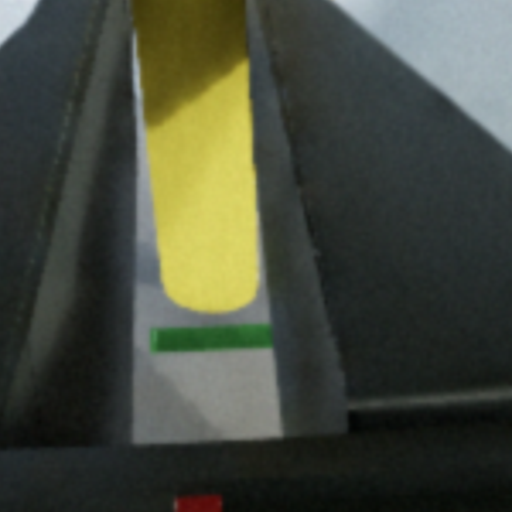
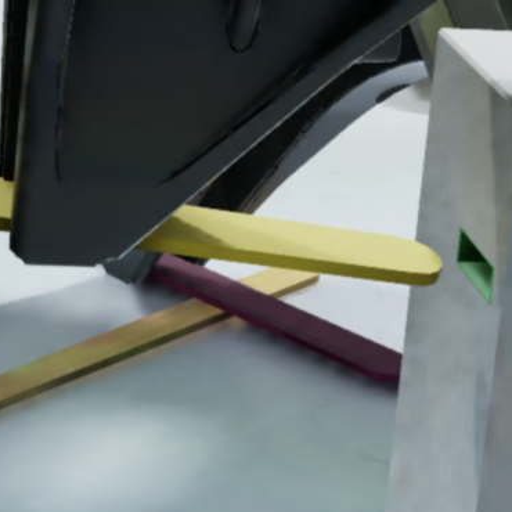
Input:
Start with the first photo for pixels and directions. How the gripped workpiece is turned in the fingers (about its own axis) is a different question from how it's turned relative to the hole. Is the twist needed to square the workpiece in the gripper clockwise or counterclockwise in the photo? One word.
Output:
counterclockwise

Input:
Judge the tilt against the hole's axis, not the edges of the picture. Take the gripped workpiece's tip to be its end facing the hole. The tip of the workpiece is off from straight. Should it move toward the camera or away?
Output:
toward

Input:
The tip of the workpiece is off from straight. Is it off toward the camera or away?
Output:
away

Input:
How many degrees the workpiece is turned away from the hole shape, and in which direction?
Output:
4° clockwise
